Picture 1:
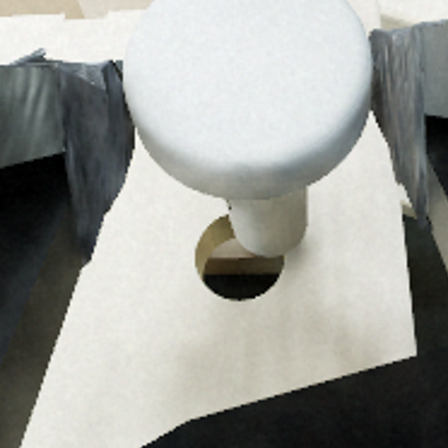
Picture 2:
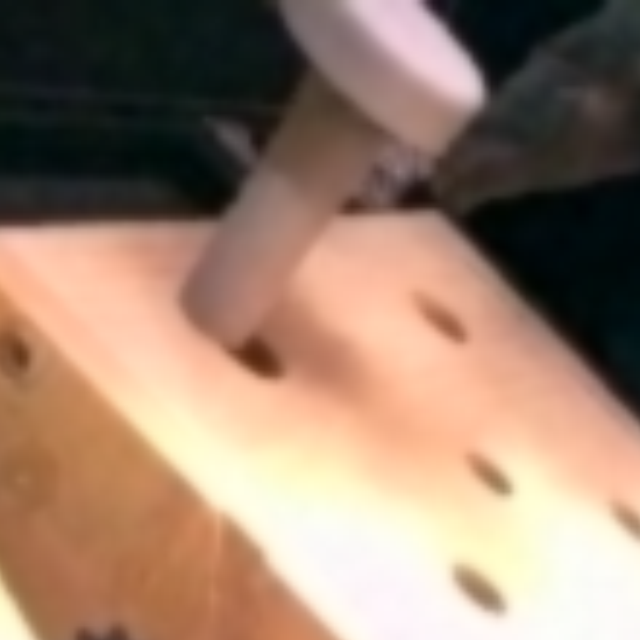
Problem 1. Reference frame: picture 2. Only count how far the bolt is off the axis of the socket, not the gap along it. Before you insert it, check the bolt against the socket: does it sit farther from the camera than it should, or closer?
Closer
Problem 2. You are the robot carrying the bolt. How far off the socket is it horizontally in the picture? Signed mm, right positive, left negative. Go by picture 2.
-7 mm
